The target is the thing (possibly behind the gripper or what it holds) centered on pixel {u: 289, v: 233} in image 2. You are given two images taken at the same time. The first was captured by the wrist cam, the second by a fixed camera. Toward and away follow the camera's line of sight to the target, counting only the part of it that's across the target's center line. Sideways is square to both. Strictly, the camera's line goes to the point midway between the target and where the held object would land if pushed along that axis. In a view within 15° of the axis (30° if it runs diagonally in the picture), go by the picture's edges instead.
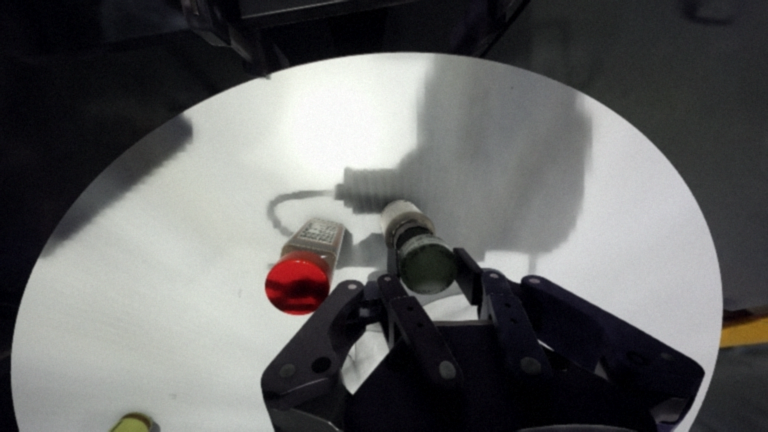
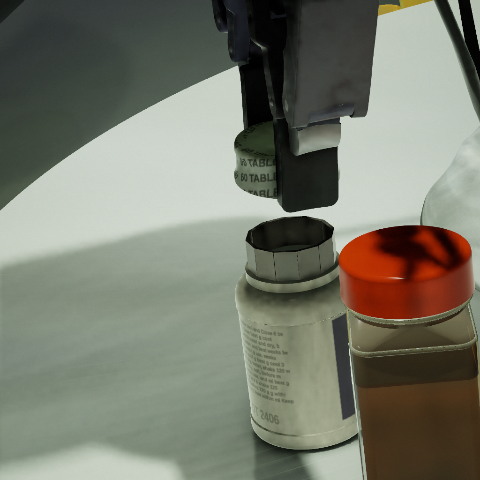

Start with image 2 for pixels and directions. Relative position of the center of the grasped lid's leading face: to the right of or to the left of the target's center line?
Right
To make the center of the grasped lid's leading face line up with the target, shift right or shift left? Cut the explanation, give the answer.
Left
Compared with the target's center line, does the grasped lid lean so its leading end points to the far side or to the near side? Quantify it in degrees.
3 degrees to the far side
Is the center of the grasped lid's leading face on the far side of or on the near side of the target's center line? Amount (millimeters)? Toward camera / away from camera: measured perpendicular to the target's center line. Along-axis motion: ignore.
1.8 mm to the far side
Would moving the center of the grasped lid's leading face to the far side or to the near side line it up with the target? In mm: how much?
1.8 mm to the near side
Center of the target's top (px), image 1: (416, 245)
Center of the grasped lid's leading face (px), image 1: (424, 259)
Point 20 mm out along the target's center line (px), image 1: (422, 256)
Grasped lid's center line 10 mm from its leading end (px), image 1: (427, 266)
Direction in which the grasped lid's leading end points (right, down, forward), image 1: [-0.02, -0.30, 0.95]
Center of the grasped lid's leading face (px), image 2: (287, 176)
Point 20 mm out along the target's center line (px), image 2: (283, 184)
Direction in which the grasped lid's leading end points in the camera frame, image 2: [0.04, 0.89, 0.46]
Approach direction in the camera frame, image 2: [0.12, 0.91, 0.40]
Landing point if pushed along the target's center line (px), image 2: (293, 231)
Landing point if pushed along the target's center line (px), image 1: (417, 248)
